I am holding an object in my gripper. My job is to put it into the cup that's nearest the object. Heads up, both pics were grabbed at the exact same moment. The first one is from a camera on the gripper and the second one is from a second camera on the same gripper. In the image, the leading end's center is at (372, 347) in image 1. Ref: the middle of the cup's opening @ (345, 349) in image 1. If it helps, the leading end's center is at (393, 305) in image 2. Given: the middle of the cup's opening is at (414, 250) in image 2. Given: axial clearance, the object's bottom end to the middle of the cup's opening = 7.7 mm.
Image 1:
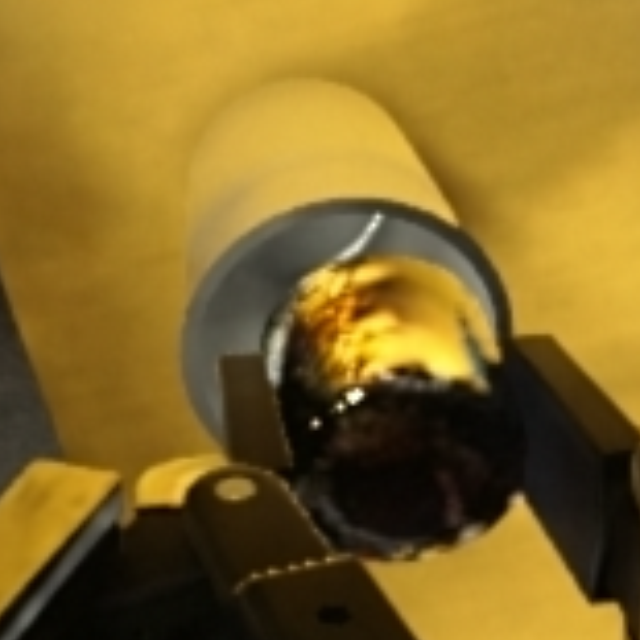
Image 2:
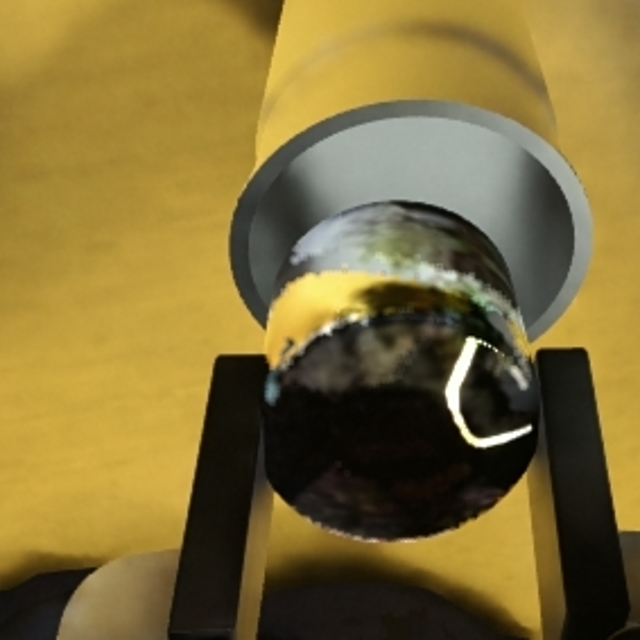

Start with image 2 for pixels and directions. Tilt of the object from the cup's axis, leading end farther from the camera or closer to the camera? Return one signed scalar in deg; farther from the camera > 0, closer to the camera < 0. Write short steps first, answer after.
If it were straight, the object would be seen about 43° from end-on
It's seen about 34° from end-on
Its rear end leans 43 - 34 = 9° closer to the camera, so its leading end points farther from the camera
Answer: 9
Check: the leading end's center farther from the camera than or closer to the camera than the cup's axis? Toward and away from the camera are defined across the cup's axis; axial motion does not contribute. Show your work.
Image 2: leading end at (393, 305), cup at (414, 250)
Image 1: leading end at (372, 347), cup at (345, 349)
Let g be the gap along the axis, d the offset away from image 2's camera, and s the offset to the right in image 2
s ≈ -3.5 mm
In image 2 it looks 8.3 mm out along the axis: 0.64 g + 0.77 d + 0.01 s = 8.3
In image 1 it looks 0.8 mm out along the axis: 0.5 g - 0.85 d - 0.17 s = 0.8
Solving: g = 7.8 mm, d = 4.3 mm
Answer: Farther
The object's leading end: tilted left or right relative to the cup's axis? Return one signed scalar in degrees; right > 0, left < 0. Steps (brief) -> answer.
Leading end at (393, 305)
30 mm back along its center line: (402, 439)
If it were straight, that would be at (397, 465)
The difference has a component of 6.5 px right
At about 7.75 px/mm, that's 6.5 / 7.75 = 0.8 mm
Its rear end leans asin(0.8 / 30) = 2° that way, so its leading end points left
Answer: -2
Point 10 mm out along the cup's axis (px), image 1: (354, 379)
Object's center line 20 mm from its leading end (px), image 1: (390, 429)
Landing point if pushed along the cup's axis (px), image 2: (393, 272)
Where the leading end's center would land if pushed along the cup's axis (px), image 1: (365, 325)
